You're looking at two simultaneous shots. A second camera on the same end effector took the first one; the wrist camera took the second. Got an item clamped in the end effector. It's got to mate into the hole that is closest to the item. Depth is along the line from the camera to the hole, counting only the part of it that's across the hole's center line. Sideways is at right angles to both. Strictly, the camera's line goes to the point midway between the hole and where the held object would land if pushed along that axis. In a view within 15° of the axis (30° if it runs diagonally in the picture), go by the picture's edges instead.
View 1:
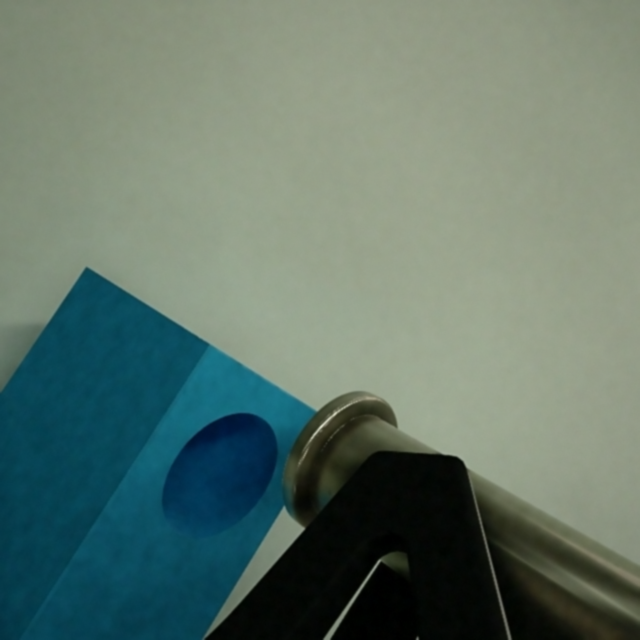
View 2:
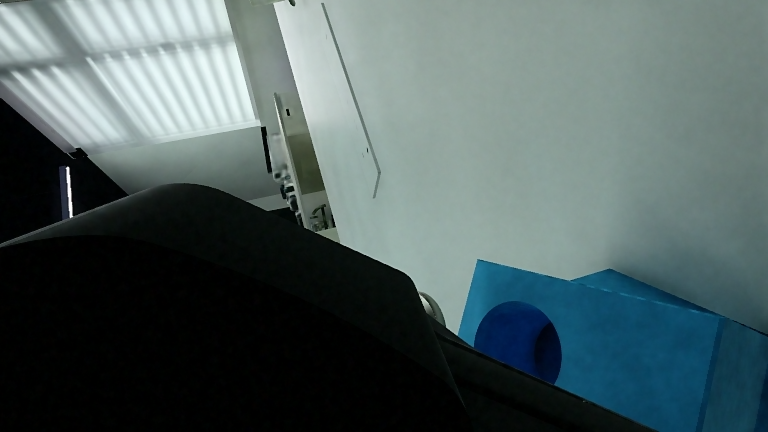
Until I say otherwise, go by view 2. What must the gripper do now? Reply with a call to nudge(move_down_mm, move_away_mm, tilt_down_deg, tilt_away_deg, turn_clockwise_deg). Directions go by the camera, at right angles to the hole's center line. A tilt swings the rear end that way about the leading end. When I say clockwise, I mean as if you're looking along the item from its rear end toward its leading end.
nudge(-0.1, -16.5, 0, -1, 0)
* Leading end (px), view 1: (336, 457)
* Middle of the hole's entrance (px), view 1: (223, 476)
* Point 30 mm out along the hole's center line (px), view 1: (322, 558)
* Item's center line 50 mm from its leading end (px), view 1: (601, 629)
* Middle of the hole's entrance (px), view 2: (513, 350)
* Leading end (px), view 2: (412, 338)
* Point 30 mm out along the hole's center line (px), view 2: (444, 342)
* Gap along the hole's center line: 24.3 mm
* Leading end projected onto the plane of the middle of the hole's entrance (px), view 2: (467, 345)
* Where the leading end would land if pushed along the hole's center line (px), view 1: (254, 401)
